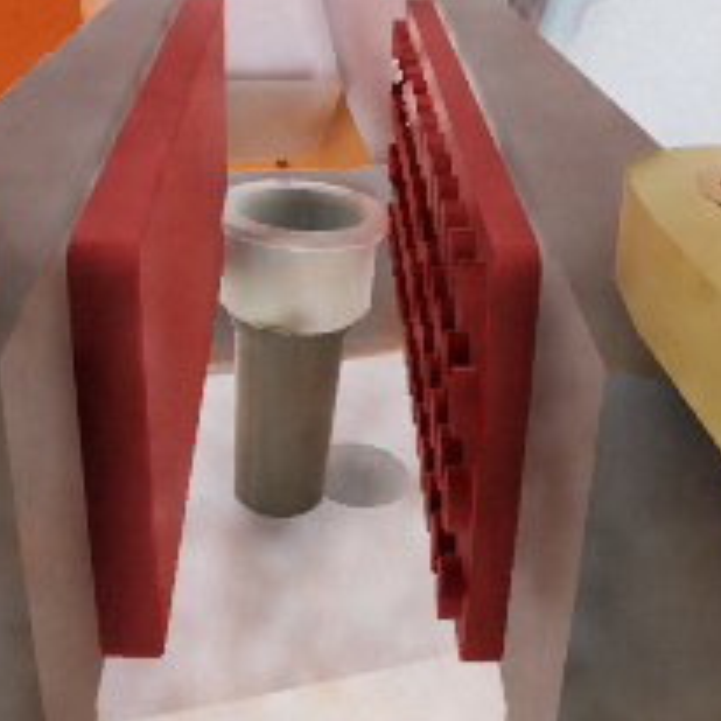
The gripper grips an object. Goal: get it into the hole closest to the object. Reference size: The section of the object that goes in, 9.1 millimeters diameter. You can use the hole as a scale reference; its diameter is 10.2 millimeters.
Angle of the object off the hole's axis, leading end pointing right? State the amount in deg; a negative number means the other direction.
2
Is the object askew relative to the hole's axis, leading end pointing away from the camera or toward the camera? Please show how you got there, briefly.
Leading end at (277, 497)
20 mm back along its center line: (294, 292)
If it were straight, that would be at (299, 305)
The difference has a component of 13.5 px away from the camera
At about 5.93 px/mm, that's 13.5 / 5.93 = 2.3 mm
Its rear end leans asin(2.3 / 20) = 7° that way, so its leading end points toward the camera
Final answer: toward
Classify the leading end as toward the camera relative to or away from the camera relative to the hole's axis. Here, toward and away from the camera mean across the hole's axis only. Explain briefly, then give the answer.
Leading end at (277, 497), hole at (357, 474)
Gap along the axis ≈ 1.1 mm
Pushed straight in, it lands at (276, 506)
Its miss has a component of 43.0 px toward the camera
Scale that way ≈ 6.55 px/mm
Offset = 43.0 / 6.55 = 6.6 mm
Final answer: toward
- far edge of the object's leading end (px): (282, 474)
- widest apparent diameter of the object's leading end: 91 px
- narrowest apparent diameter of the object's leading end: 47 px
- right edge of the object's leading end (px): (323, 502)
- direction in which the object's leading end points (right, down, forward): [-0.08, 0.89, 0.45]
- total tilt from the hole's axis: 7°
